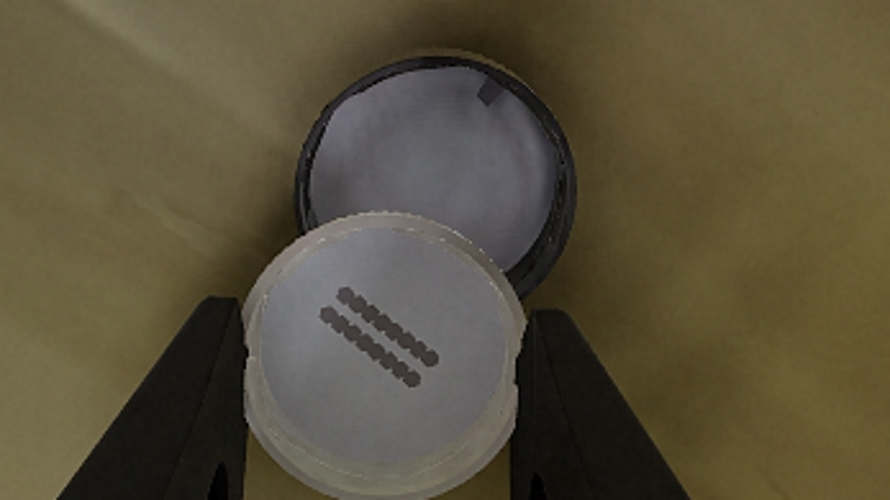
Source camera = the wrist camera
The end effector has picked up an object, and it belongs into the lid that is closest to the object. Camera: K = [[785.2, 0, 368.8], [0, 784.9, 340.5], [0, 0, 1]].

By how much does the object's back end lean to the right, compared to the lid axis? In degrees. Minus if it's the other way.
2
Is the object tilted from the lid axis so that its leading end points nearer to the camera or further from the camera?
Further
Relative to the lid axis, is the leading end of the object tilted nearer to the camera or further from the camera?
Further
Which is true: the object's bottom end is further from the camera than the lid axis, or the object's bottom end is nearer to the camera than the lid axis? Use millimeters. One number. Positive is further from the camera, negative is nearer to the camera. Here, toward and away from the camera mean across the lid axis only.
5.4
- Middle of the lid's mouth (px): [433, 205]
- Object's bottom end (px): [382, 343]
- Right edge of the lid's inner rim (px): [570, 202]
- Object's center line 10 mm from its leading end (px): [382, 363]
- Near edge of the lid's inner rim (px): [434, 63]
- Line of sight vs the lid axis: 16 degrees
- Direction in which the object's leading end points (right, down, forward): [0.02, -0.20, 0.98]
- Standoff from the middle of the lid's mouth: 36.7 mm
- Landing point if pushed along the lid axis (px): [389, 239]
